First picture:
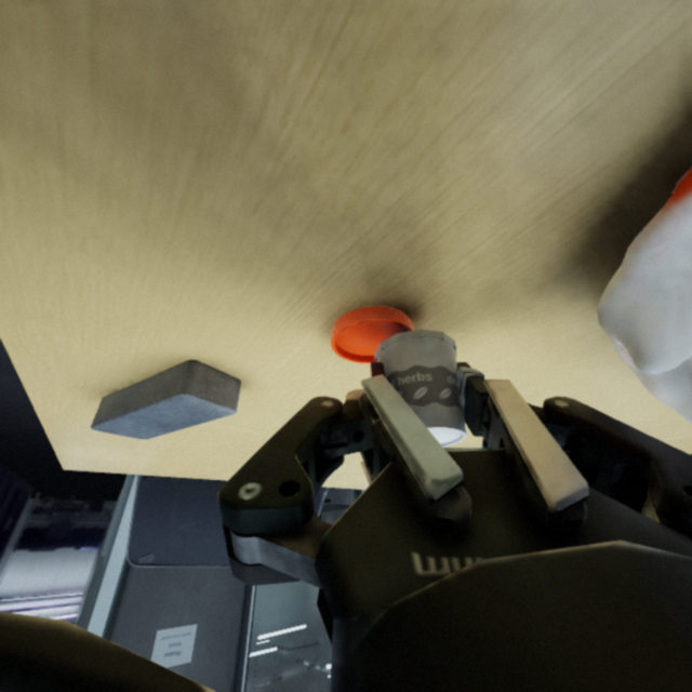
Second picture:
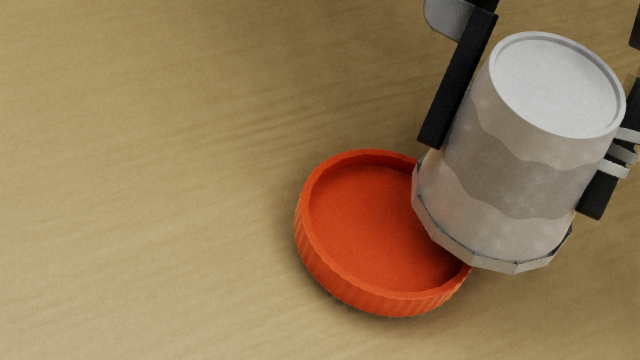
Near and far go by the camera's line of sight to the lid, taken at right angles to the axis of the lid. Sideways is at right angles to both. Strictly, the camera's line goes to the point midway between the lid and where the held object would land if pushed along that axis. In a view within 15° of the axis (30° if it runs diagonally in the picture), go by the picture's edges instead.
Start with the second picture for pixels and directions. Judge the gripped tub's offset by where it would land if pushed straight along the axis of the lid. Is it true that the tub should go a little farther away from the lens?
No
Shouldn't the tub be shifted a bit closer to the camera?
Yes
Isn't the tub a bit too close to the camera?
No
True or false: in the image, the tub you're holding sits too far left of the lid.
False
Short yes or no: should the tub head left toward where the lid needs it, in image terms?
Yes
